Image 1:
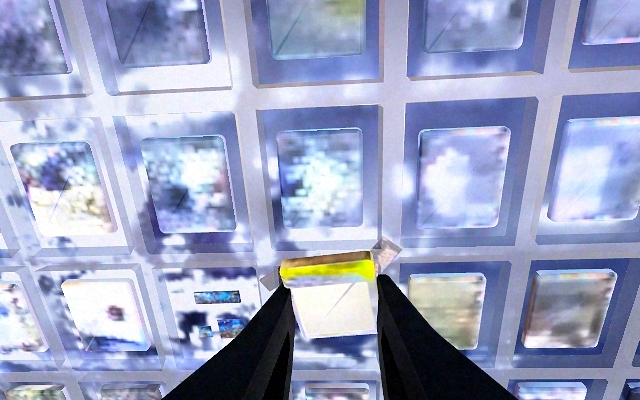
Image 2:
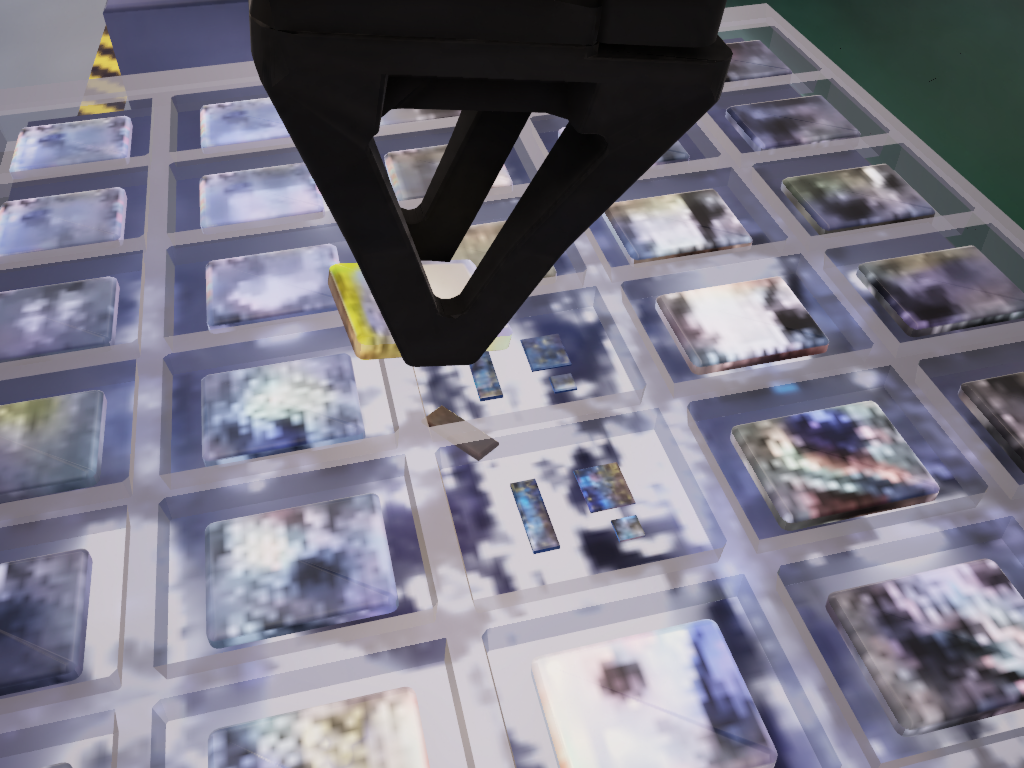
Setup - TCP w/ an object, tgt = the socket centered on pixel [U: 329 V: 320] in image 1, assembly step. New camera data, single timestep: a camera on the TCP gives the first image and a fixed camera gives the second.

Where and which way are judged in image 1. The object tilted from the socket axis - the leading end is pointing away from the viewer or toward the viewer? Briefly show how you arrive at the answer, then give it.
If it were straight, the object would be seen about 36° from end-on
It's seen about 49° from end-on
Its back end leans 49 - 36 = 13° away from the viewer, so its leading end points toward the viewer
Answer: toward
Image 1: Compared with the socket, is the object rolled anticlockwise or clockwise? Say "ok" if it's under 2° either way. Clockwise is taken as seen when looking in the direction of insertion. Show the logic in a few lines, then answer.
Across its leading end, its midline runs from (293, 295) to (377, 287)
Matched to the socket, that would run from (292, 291) to (377, 290)
So it's rolled about 7° anticlockwise
Answer: anticlockwise
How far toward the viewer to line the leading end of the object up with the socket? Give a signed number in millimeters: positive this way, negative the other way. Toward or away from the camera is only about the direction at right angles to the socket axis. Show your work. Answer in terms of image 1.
Image 1: leading end at (334, 291), socket at (329, 320)
Image 2: leading end at (417, 316), socket at (518, 351)
Let g be the gap along the axis, d the offset away from image 1's camera, and s the offset to the right in image 1
s ≈ 1.6 mm
In image 1 it looks -8.6 mm out along the axis: 0.64 g + 0.77 d - 0.01 s = -8.6
In image 2 it looks -21.0 mm across the axis (right is positive): 0.98 d - 0.19 s = -21.0
Solving: g = 12.0 mm, d = -21.1 mm
Answer: -21.1
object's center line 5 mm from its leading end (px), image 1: (334, 304)
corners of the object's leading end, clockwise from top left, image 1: (280, 257), (371, 247), (382, 320), (304, 326)
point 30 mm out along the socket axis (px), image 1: (328, 392)
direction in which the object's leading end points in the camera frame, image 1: [0.04, -0.57, 0.82]
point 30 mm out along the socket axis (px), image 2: (517, 234)
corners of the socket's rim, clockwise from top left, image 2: (399, 316), (596, 285), (648, 388), (427, 427)
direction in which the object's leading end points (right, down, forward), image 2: [-0.22, 0.75, 0.63]
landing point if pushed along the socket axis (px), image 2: (421, 359)
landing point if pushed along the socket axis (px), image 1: (334, 270)
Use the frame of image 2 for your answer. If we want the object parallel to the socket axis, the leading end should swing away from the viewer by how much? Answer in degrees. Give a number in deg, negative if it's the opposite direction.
1
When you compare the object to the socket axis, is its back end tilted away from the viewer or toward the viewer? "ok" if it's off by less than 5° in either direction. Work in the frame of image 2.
ok
